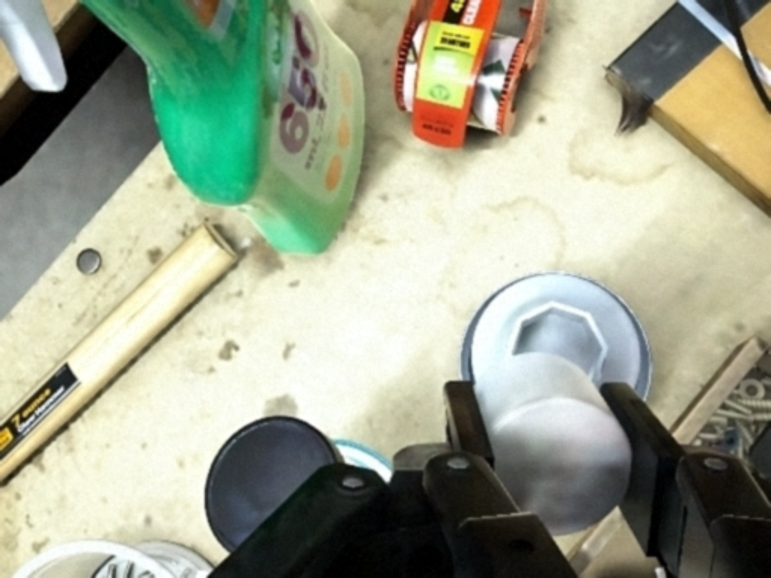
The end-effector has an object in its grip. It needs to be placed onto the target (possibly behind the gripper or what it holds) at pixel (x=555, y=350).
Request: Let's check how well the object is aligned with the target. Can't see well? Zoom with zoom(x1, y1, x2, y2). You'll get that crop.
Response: zoom(330, 208, 700, 578)
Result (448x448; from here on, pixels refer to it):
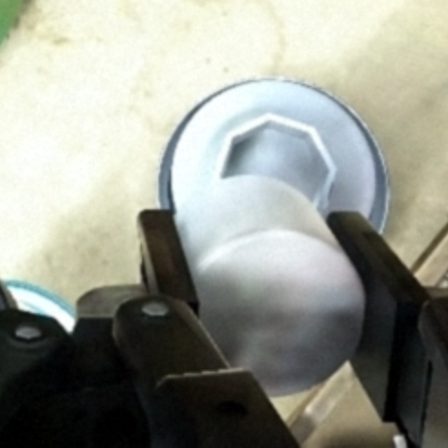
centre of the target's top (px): (273, 172)
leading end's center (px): (244, 250)
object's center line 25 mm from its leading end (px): (272, 317)
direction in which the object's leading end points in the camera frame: [0.00, -0.29, 0.96]
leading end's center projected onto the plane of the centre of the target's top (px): (245, 246)

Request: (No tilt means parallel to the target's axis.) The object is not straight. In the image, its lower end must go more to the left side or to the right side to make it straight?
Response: right

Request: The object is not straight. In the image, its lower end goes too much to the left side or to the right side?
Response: left

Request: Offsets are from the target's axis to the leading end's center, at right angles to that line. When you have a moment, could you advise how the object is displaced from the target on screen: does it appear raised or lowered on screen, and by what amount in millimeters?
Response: Lowered, 16.3 mm

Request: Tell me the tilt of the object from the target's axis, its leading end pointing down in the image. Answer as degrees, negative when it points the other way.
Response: -25

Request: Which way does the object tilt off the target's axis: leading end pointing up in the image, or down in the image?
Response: up
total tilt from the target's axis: 27°
